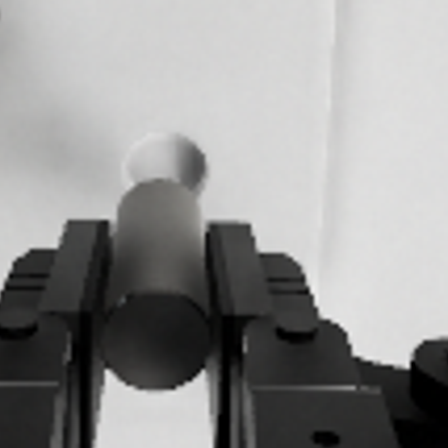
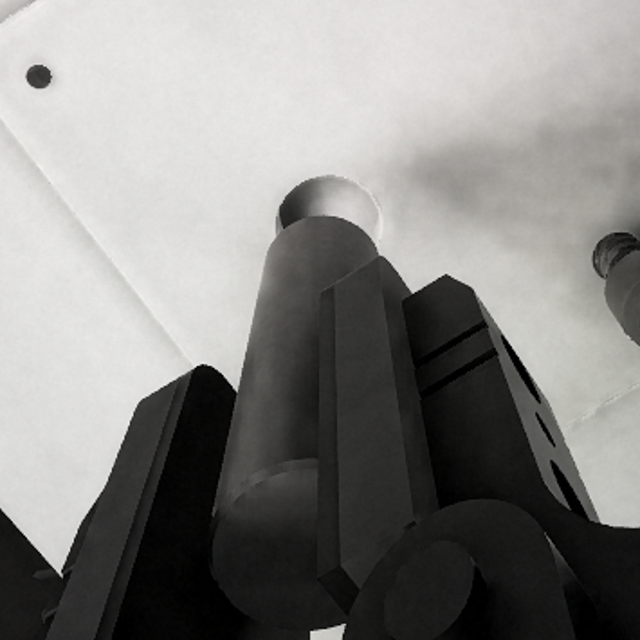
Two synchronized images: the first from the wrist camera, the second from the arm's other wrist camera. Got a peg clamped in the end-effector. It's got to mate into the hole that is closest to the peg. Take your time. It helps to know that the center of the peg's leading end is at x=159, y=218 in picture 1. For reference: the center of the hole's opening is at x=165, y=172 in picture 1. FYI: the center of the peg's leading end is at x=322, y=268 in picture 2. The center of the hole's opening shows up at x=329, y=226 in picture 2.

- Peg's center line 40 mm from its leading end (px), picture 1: x=156, y=313
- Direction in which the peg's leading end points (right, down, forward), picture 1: [-0.01, -0.26, 0.97]
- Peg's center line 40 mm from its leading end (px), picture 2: x=312, y=470
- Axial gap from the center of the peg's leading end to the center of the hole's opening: 20.5 mm
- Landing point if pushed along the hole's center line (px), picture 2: x=324, y=212
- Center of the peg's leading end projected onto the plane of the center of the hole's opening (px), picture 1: x=161, y=182

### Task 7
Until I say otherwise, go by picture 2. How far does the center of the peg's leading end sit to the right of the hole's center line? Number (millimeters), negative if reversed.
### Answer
-0.8

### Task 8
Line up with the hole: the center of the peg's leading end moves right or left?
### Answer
Right

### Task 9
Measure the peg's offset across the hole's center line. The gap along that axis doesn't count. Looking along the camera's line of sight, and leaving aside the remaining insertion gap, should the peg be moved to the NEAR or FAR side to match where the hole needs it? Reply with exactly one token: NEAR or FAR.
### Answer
FAR

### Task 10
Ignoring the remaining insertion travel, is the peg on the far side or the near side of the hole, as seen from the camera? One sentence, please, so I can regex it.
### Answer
It is on the near side.

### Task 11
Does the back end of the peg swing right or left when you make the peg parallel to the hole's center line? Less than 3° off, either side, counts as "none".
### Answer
none

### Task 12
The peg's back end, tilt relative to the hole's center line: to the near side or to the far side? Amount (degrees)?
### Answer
Far side, 0.8°
